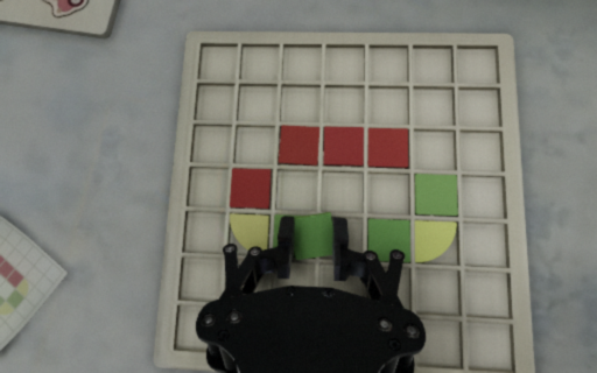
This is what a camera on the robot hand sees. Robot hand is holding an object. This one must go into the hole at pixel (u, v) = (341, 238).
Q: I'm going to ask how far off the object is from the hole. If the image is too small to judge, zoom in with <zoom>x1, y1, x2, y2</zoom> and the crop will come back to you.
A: <zoom>240, 160, 390, 310</zoom>
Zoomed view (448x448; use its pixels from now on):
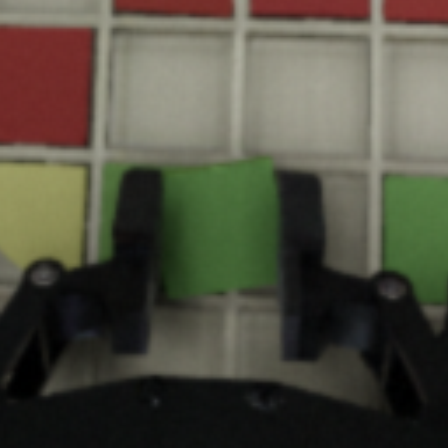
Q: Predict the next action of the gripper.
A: Swing the object's rear end 17.7 degrees toward the top of the picture, pivoting on its leading end. Turn it 11.6 degrees clockwise, as seen from its rear end. Move the object 18 mm to the right and 2 mm toward the bottom of the picture. Then push it straight in.
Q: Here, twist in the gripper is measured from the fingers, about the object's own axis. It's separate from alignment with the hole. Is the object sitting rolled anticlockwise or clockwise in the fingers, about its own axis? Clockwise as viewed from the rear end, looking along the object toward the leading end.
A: Anticlockwise
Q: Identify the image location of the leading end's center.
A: [219, 225]
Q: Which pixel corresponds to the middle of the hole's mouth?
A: [304, 234]
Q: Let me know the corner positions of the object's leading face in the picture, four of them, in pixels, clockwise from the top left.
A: [145, 174], [271, 154], [292, 275], [168, 292]
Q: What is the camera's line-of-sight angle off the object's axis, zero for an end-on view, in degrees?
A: 18.7
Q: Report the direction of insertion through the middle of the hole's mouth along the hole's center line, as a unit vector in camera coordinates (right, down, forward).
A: [0.05, 0.14, 0.99]
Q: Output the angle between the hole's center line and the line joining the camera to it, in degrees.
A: 5.2
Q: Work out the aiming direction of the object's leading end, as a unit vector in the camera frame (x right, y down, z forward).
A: [0.07, -0.17, 0.98]
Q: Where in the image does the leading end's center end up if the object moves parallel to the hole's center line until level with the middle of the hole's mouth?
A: [219, 224]
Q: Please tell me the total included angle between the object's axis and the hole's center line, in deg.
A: 17.7
